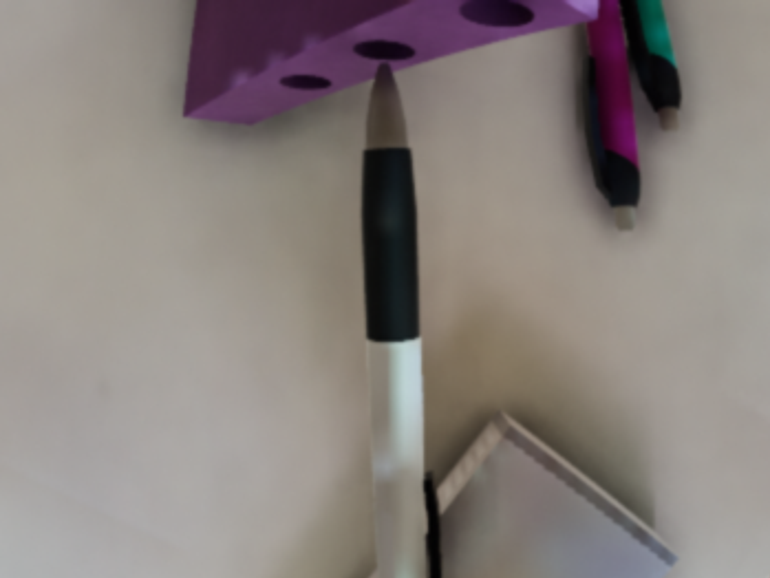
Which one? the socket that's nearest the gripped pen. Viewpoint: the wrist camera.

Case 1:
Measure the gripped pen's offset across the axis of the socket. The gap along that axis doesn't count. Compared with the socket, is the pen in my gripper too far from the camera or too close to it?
It's too close to the camera.
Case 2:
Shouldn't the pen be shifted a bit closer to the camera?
No
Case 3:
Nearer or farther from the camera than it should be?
nearer
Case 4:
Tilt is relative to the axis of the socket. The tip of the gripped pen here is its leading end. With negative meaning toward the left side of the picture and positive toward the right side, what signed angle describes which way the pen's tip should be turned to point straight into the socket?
+6°
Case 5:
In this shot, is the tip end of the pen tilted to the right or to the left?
It's tilted to the left.
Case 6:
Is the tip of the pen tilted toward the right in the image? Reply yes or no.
no
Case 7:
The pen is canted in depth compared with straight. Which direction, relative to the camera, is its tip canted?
Toward the camera
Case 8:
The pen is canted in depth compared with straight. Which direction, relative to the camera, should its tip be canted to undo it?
Away from the camera
